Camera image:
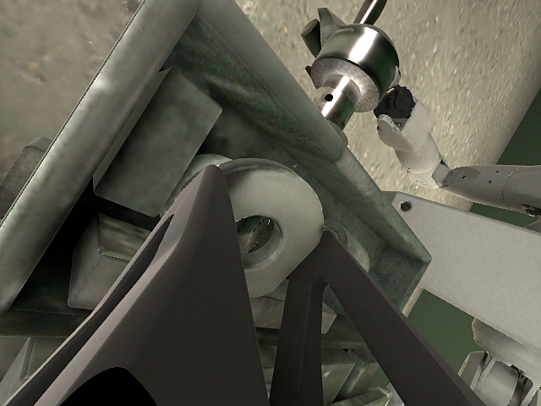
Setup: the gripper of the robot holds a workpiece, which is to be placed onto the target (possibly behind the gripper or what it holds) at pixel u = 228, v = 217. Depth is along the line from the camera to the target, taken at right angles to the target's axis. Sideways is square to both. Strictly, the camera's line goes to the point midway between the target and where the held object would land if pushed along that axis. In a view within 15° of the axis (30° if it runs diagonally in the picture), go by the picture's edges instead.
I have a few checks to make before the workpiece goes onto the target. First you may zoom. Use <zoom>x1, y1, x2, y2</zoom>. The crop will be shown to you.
<zoom>110, 80, 370, 340</zoom>
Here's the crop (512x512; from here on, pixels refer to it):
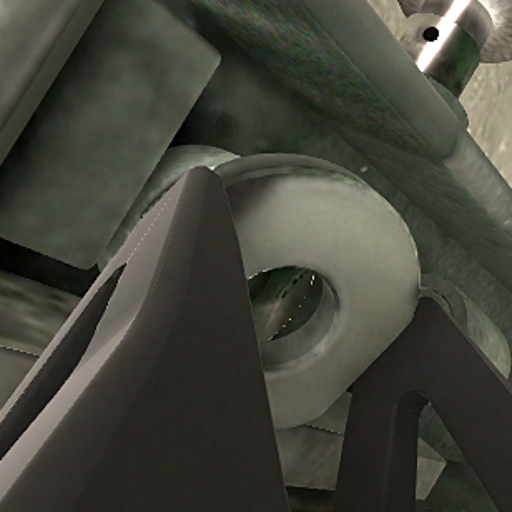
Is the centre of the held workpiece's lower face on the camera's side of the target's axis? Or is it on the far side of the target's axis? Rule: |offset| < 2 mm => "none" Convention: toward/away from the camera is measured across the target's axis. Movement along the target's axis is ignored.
Camera's side
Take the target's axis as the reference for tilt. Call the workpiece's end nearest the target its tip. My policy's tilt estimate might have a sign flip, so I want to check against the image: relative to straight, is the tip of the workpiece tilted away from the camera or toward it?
The tip is tilted away from the camera.
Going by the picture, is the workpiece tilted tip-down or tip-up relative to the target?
tip-up
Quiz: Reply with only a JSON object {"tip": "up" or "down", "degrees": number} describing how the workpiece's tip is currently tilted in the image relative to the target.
{"tip": "up", "degrees": 15.8}
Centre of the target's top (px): [233, 270]
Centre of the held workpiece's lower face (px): [269, 294]
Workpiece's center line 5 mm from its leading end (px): [276, 312]
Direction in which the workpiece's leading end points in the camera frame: [-0.30, -0.45, 0.84]
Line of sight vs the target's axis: 34.5°
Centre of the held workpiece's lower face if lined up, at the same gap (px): [277, 307]
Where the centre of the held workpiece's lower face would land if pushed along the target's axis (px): [225, 258]
